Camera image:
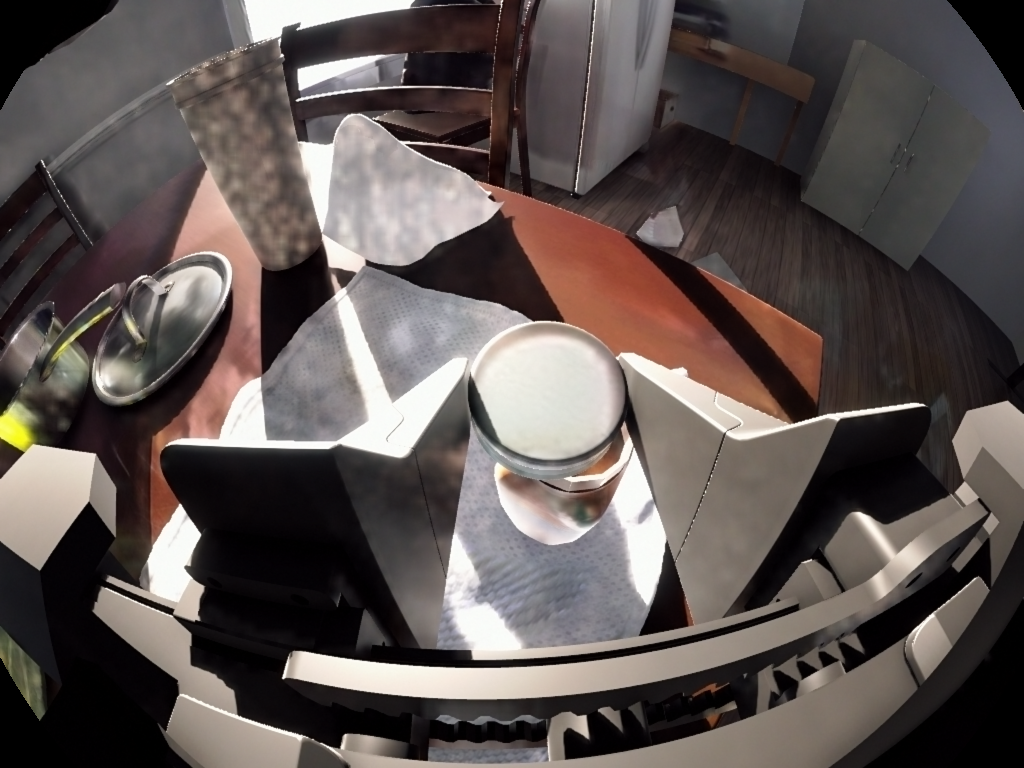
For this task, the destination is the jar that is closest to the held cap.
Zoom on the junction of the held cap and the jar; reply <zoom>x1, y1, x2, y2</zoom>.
<zoom>340, 150, 710, 520</zoom>
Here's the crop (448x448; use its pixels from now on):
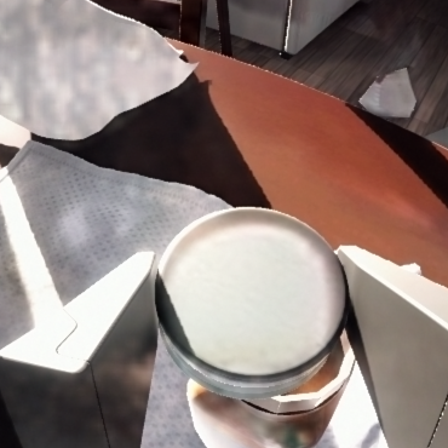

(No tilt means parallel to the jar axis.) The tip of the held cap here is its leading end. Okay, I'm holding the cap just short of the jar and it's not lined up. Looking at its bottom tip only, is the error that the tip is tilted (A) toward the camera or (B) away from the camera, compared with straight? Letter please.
B

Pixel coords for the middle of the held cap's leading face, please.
(249, 311)

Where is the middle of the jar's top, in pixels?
(289, 332)

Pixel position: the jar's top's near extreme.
(272, 399)

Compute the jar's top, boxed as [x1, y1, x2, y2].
[216, 272, 358, 402]

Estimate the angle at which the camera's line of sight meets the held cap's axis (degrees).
25.0°

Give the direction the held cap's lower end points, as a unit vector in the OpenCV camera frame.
[-0.01, 0.47, 0.88]

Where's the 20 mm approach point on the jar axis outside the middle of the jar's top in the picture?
(303, 290)

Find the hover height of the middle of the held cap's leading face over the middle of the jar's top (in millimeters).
8.3 mm

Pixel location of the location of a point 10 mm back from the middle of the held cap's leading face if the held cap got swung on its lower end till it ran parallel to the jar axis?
(252, 288)

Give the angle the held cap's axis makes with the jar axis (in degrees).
4.8°
